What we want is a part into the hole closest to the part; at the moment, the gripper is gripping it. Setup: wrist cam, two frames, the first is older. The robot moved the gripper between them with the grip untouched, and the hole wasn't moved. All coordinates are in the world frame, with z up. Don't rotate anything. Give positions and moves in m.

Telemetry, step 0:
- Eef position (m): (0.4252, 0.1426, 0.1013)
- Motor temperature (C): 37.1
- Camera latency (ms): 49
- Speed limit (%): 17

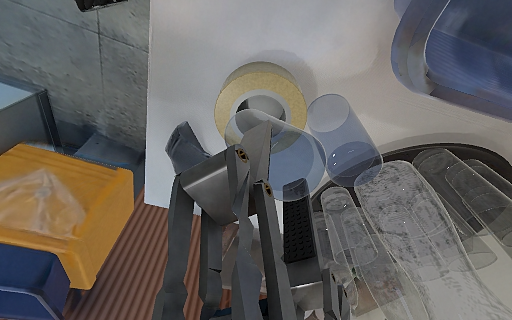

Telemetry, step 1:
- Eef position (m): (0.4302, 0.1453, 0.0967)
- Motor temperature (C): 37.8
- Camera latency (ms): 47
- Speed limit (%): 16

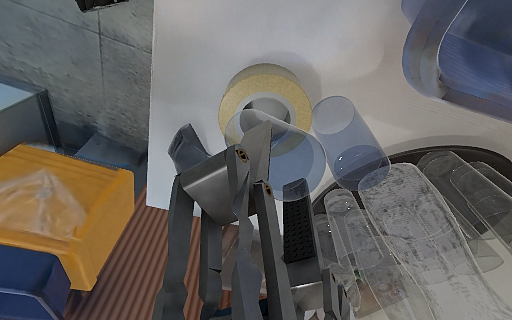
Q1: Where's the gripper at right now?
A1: (0.4302, 0.1453, 0.0967)
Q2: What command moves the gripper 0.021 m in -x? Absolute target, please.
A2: (0.4092, 0.1453, 0.0967)
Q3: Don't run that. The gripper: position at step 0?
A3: (0.4252, 0.1426, 0.1013)
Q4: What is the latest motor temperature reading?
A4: 37.8 C
